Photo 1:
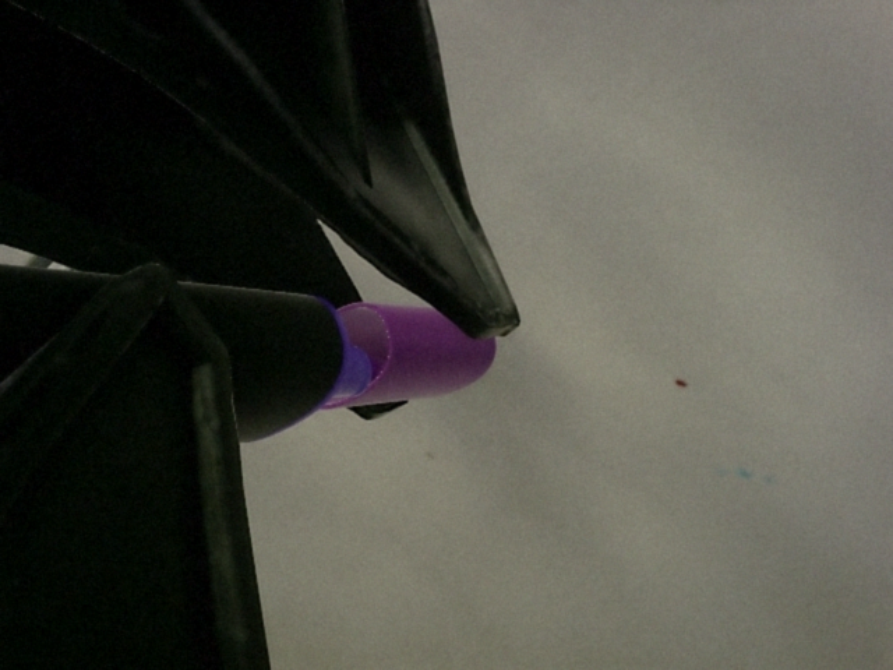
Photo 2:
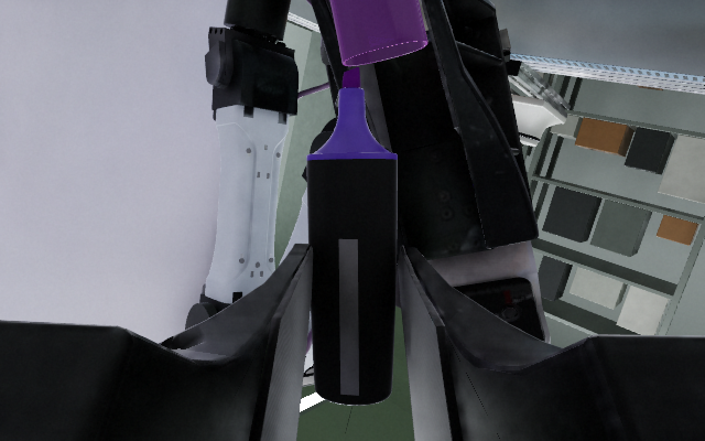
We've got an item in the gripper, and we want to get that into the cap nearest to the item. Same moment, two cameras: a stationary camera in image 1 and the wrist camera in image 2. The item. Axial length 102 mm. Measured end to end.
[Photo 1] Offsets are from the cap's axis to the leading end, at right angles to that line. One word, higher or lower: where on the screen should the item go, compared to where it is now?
higher

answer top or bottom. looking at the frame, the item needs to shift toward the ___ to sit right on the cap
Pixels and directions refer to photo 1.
top

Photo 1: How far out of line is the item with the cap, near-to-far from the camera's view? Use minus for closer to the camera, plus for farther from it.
-12.0 mm

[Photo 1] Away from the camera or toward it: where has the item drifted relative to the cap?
Toward it

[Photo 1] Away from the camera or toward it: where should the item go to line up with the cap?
Away from it

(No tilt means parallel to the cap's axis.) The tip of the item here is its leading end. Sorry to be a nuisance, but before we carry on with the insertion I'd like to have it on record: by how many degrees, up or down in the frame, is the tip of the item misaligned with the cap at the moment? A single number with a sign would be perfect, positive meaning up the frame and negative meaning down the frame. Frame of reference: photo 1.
-2.0°

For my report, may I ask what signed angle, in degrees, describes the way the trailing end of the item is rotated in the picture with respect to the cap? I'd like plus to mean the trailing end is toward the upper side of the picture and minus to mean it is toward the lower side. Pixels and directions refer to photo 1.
+2.0°

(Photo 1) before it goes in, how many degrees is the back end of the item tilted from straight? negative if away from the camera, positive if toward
+11.9°

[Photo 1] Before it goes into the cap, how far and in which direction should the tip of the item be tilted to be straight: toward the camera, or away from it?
11.9° toward the camera

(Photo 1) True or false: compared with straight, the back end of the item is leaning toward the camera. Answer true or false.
true
